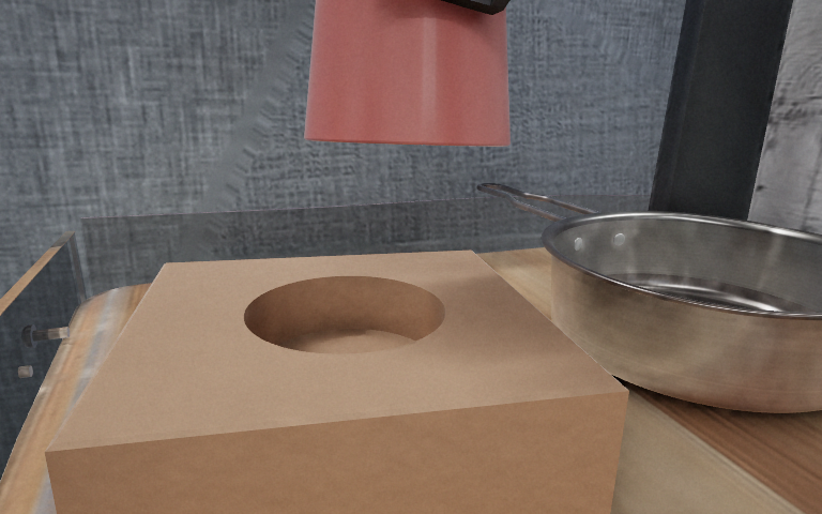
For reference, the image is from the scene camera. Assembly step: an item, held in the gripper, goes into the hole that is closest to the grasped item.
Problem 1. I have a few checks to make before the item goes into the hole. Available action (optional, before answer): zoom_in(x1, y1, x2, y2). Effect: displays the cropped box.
zoom_in(170, 0, 650, 480)
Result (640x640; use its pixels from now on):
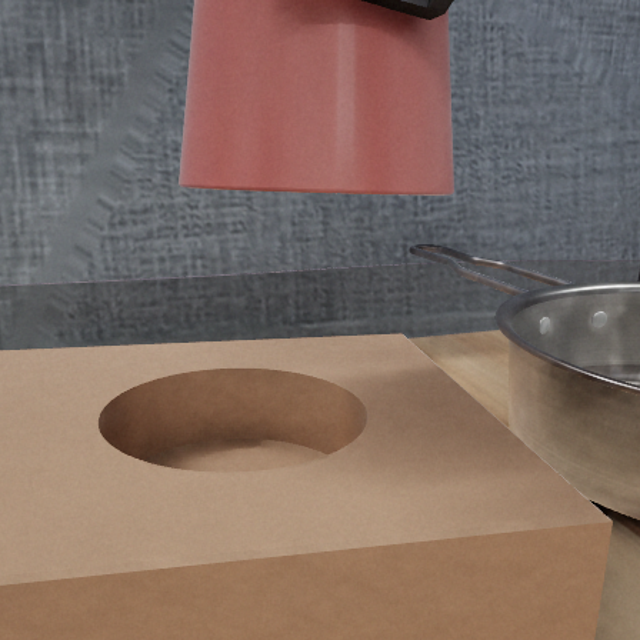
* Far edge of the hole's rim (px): (241, 368)
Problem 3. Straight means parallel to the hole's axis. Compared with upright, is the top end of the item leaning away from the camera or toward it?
away
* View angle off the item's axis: 89°
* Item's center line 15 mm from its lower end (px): (319, 89)
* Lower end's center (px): (316, 190)
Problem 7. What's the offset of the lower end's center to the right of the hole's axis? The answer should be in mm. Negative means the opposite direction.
12.7
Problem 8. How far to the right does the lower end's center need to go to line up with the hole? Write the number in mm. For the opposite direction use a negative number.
-12.7
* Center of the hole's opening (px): (235, 411)
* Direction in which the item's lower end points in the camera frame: [-0.03, 0.98, 0.21]
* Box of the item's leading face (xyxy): [179, 186, 453, 195]
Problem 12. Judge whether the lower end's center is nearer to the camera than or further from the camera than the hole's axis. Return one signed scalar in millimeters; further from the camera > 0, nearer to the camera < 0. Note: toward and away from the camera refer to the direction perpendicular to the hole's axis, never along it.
4.7
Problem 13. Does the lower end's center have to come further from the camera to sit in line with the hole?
No
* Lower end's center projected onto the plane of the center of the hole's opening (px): (312, 400)
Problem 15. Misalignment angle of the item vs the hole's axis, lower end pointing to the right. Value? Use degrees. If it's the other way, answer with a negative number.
-1
